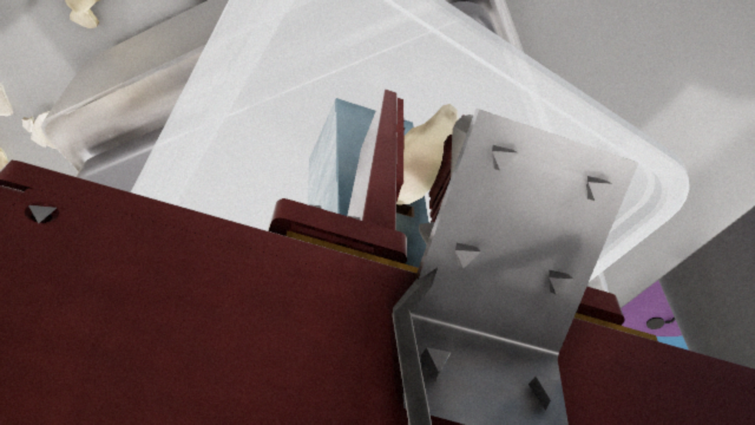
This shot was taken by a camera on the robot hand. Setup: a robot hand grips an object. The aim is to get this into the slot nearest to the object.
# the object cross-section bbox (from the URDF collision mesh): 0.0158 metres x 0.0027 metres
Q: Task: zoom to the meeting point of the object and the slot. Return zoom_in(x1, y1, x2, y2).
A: zoom_in(330, 60, 520, 250)
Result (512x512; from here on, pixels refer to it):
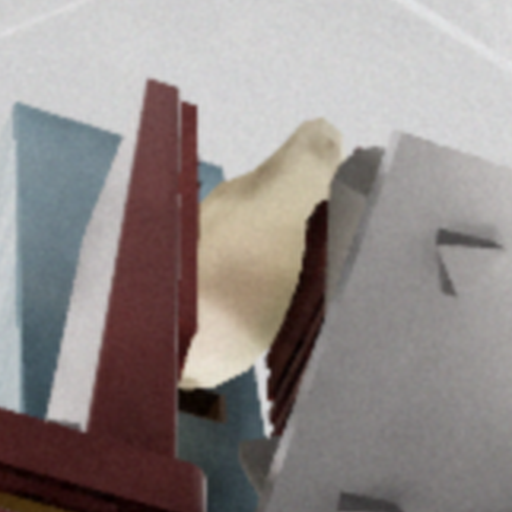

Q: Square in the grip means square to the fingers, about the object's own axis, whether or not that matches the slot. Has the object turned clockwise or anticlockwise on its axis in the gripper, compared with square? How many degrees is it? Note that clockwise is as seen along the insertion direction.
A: Anticlockwise, 2°

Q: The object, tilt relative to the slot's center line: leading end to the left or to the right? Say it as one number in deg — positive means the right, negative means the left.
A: -1

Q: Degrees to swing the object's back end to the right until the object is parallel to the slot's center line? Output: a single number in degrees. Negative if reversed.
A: -1

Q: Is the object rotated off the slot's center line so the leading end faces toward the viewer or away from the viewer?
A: Toward

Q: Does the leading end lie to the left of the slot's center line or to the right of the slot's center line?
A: Right

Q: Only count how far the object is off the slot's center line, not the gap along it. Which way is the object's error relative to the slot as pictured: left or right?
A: Right

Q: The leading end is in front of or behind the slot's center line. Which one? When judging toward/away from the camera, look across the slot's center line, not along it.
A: Behind

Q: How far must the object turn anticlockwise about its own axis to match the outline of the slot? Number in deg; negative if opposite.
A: +5

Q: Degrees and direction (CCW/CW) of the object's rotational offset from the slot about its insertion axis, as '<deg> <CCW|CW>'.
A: 5 CW

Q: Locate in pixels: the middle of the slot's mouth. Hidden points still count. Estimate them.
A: [149, 388]

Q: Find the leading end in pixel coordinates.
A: [172, 379]

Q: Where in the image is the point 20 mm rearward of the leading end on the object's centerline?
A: [257, 239]

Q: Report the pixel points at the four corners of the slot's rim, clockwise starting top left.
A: [75, 354], [219, 393], [223, 422], [76, 383]

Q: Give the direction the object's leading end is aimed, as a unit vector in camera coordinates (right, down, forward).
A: [-0.45, 0.74, 0.50]

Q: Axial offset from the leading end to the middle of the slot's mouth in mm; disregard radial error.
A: 1.6 mm

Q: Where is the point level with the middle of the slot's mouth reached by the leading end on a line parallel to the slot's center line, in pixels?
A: [167, 388]
